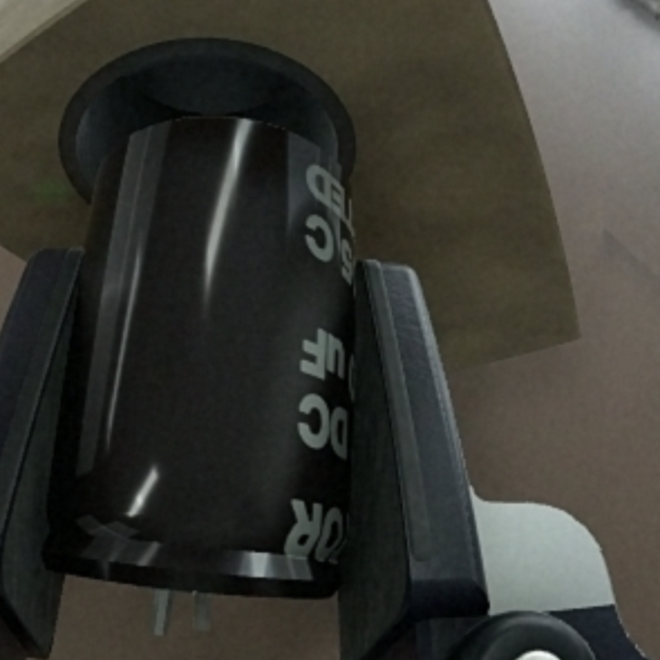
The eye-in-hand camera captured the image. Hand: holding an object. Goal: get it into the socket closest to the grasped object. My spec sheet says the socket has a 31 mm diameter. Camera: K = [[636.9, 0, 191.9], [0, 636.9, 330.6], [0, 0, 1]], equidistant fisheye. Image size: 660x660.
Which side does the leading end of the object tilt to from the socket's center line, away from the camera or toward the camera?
Toward

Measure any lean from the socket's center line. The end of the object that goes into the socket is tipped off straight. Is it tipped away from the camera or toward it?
toward

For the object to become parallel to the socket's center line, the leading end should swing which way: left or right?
Left

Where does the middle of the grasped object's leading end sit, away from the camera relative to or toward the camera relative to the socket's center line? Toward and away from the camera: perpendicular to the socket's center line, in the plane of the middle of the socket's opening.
Away

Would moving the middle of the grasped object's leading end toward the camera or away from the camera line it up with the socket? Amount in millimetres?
Toward, 2.4 mm
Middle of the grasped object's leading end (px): (224, 194)
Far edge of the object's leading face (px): (222, 254)
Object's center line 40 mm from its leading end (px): (189, 546)
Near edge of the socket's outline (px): (207, 54)
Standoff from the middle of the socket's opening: 3.3 mm
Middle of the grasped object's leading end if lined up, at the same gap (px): (206, 179)
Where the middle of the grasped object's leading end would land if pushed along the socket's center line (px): (224, 174)
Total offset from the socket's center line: 3.3 mm
